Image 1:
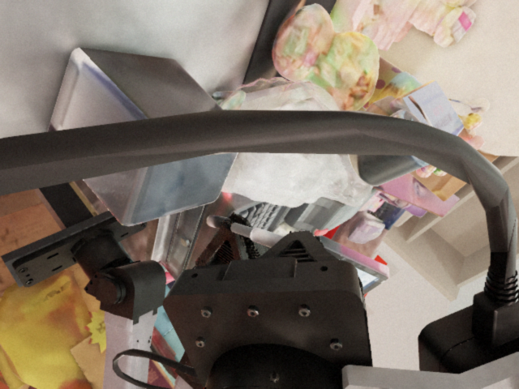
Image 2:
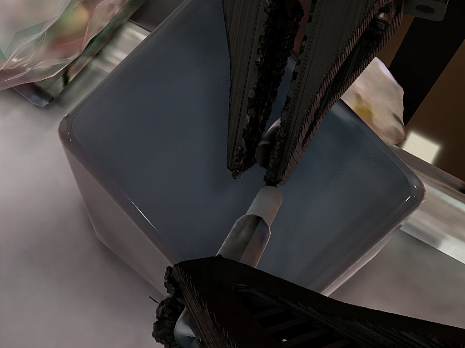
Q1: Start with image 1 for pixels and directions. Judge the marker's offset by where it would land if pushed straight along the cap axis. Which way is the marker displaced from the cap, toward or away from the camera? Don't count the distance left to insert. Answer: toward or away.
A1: toward
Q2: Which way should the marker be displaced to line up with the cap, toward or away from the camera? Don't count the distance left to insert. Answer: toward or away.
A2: away
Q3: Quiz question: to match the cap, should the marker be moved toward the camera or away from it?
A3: Away from it
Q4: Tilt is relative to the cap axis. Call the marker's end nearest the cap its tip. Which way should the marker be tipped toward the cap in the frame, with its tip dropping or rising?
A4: dropping
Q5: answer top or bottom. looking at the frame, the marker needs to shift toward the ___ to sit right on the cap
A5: top
